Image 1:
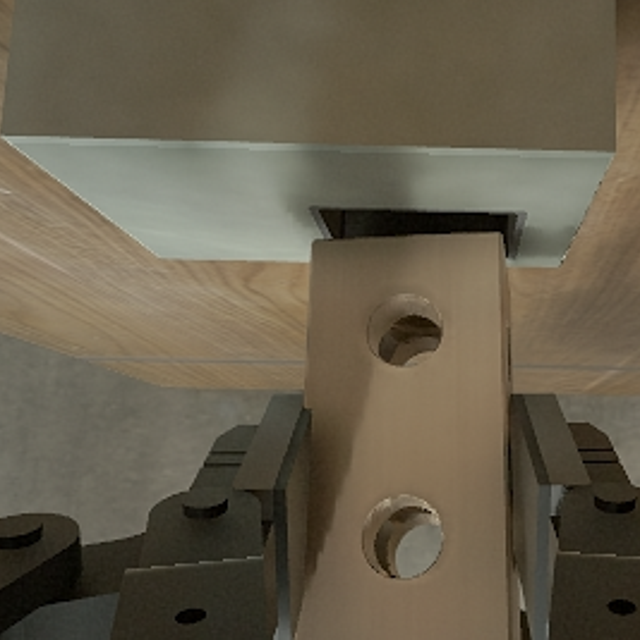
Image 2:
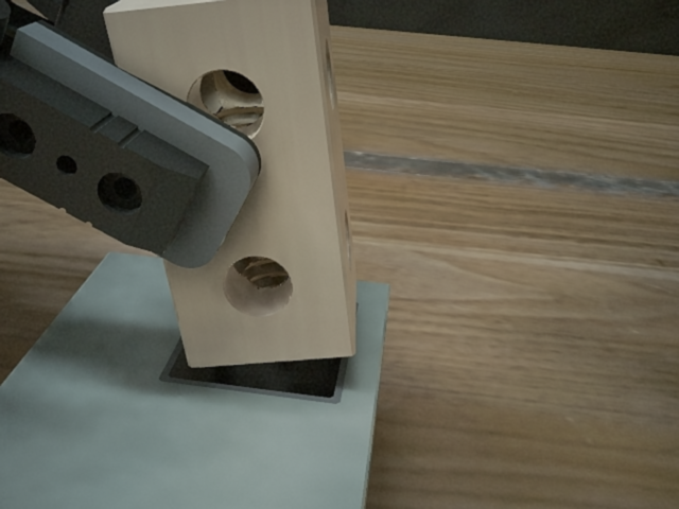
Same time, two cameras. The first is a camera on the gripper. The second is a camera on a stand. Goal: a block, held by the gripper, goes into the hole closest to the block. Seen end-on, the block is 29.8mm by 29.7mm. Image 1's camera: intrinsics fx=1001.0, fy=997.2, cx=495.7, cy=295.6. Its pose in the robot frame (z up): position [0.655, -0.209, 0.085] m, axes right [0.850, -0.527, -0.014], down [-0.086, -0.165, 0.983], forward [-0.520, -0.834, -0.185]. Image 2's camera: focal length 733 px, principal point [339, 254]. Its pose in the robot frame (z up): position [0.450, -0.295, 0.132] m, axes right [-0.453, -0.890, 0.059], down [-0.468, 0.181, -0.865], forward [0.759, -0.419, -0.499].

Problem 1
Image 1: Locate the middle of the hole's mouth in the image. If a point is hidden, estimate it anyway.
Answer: [421, 235]
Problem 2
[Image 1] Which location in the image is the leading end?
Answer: [418, 269]
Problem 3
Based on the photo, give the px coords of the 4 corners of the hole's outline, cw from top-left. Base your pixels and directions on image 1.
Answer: [317, 208], [518, 213], [508, 257], [340, 254]
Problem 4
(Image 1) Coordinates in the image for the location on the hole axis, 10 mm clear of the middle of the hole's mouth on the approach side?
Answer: [419, 294]
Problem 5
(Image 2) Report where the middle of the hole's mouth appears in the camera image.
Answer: [267, 337]
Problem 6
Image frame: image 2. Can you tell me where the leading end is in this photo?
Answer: [279, 318]
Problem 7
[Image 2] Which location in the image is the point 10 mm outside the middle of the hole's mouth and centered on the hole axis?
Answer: [267, 295]
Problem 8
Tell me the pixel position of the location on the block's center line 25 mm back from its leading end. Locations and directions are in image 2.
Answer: [259, 199]
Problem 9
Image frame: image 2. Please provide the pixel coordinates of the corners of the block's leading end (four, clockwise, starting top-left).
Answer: [217, 286], [356, 275], [355, 358], [188, 370]
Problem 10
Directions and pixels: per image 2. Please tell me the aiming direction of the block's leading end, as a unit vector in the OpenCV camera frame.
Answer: [0.10, 0.89, 0.45]
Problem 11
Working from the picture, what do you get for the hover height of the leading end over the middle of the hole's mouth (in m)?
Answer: 0.0053
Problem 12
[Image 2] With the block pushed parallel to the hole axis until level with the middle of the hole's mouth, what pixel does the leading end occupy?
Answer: [279, 340]
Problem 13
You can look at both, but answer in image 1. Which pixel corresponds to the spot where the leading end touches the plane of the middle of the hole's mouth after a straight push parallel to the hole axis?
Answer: [419, 239]
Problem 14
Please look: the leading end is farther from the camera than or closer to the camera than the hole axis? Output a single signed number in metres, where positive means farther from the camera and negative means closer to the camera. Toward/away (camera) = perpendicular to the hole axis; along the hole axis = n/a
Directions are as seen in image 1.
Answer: 0.0025
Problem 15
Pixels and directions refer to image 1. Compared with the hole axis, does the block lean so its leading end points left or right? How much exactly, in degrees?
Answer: 1° left
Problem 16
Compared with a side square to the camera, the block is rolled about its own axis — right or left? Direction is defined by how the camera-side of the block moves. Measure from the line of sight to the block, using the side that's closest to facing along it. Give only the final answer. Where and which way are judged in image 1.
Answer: left
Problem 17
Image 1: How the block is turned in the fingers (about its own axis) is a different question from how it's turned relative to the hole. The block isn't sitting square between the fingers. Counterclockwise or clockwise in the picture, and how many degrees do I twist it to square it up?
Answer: Clockwise, 8°
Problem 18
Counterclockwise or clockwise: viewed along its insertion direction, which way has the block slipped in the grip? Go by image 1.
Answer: It has slipped counterclockwise in the grip.
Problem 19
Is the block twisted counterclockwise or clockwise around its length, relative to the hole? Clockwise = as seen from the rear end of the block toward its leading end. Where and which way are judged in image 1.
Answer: counterclockwise
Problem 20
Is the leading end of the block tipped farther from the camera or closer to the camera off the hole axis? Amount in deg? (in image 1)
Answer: 10° farther
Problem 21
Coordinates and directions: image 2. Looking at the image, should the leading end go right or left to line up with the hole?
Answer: left
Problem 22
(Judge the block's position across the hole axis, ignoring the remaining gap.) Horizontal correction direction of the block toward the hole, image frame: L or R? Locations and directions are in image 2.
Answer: L
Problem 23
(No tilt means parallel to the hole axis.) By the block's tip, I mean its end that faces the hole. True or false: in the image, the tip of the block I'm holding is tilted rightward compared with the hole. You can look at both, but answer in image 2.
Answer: True
